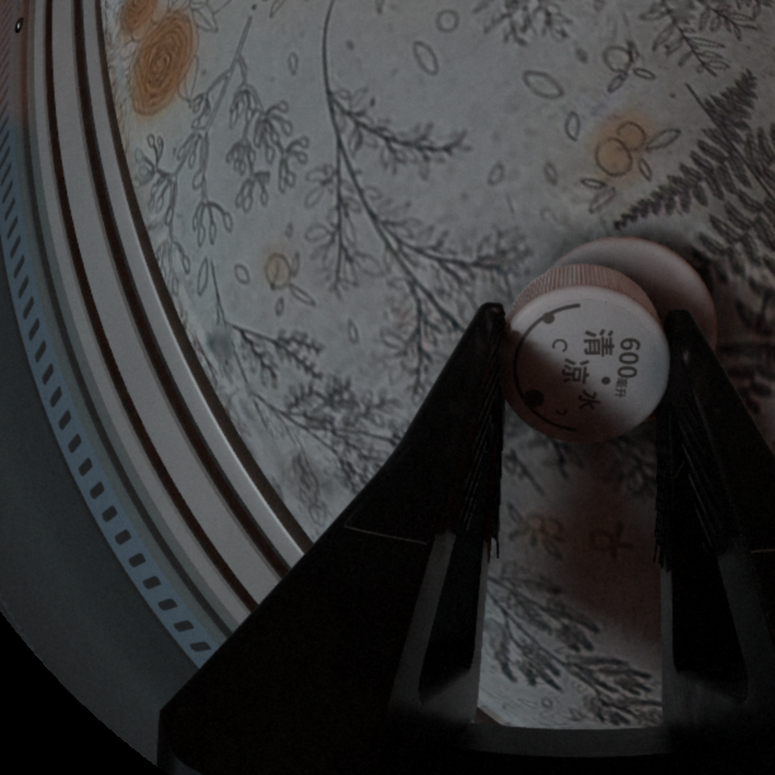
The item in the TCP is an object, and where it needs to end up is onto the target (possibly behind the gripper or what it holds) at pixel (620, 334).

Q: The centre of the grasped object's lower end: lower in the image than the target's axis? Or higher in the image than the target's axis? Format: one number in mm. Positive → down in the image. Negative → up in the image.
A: 0.3
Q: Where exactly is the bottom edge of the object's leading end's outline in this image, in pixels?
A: [582, 407]
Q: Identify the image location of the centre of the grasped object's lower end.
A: [582, 339]
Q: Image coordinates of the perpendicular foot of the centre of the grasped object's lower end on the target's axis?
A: [621, 337]
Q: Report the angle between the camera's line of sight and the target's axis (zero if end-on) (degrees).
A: 9.0
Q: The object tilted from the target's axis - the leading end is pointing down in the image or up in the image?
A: Up
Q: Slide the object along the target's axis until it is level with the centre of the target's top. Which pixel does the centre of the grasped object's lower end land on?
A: [583, 336]
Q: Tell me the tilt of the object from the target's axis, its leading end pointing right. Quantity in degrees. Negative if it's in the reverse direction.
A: -4.9
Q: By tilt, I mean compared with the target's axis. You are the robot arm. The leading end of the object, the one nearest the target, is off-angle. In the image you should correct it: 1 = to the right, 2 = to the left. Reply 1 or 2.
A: 1
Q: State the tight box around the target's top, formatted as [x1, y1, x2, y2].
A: [524, 237, 717, 425]
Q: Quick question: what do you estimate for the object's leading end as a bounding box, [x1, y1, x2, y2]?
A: [504, 263, 659, 407]
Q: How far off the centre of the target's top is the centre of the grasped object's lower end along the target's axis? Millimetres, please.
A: Hard to tell when looking along the axis: about 0 to 10 mm. A look from the side would settle it.
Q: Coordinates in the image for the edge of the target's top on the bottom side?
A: [620, 427]
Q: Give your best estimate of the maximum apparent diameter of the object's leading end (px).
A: 155
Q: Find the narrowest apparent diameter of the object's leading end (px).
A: 143
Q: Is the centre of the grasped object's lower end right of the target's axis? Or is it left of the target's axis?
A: Left
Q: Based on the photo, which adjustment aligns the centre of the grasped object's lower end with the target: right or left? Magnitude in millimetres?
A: 7.2 mm right
